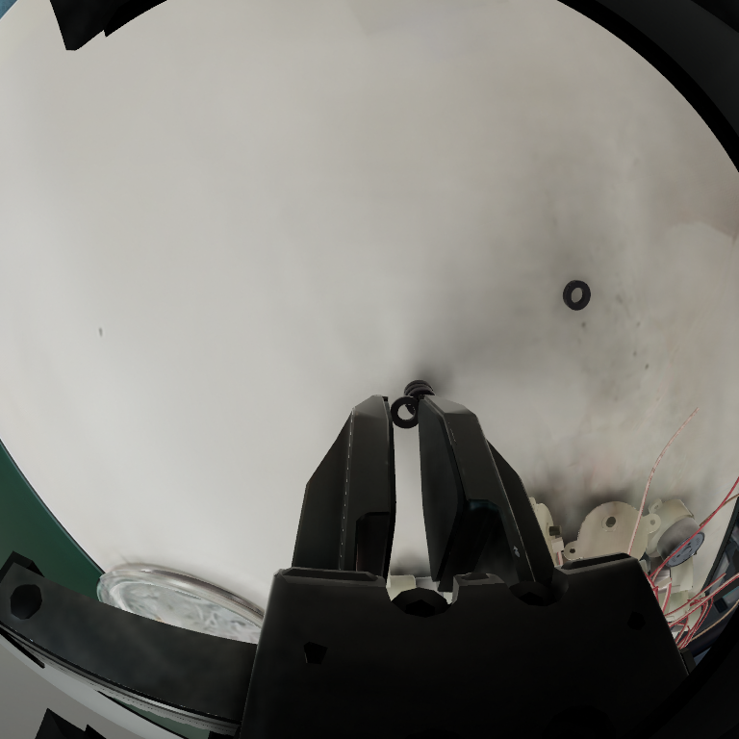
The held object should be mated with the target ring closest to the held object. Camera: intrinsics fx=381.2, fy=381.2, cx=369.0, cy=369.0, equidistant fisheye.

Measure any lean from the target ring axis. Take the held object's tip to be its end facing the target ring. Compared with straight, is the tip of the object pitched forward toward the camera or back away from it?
The tip is pitched back away from the camera.
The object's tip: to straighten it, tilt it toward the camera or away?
Toward, by 16°.
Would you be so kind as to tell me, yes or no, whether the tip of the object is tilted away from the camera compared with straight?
Yes
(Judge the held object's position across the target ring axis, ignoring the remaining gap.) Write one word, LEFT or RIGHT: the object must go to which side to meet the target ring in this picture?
RIGHT
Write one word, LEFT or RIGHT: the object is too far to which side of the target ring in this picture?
LEFT
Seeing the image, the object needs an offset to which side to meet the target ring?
The right
